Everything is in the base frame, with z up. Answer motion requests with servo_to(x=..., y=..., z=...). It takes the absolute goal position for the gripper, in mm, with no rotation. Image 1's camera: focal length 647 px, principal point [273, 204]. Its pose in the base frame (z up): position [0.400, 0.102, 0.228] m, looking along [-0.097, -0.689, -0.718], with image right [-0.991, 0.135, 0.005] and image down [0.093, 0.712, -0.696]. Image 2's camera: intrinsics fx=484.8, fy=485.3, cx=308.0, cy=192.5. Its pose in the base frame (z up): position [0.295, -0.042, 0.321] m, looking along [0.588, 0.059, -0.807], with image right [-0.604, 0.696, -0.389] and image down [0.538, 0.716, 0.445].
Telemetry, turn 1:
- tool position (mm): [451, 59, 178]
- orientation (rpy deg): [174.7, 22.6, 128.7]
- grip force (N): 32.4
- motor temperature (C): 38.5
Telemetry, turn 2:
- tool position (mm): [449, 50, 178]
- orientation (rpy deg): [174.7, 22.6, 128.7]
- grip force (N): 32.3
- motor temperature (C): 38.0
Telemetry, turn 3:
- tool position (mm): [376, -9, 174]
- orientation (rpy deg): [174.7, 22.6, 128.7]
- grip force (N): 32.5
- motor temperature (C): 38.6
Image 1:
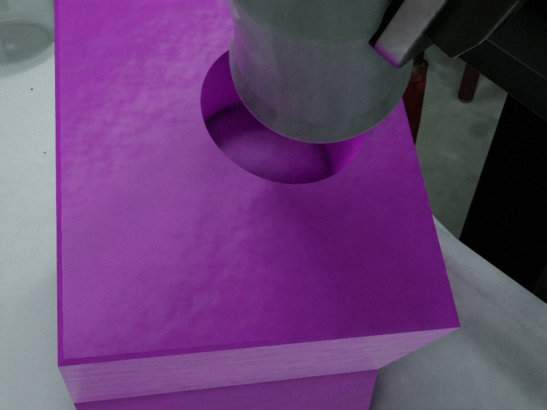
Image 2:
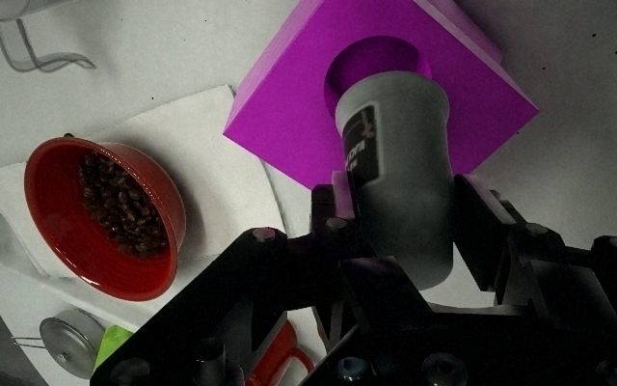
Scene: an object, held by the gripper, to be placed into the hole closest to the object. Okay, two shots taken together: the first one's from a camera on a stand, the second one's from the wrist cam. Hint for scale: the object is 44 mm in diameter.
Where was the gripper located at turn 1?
[451, 59, 178]
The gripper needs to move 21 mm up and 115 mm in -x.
servo_to(x=261, y=-9, z=195)
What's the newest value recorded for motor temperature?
38.6 C
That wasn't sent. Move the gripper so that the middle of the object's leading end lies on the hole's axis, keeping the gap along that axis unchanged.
servo_to(x=379, y=-10, z=175)
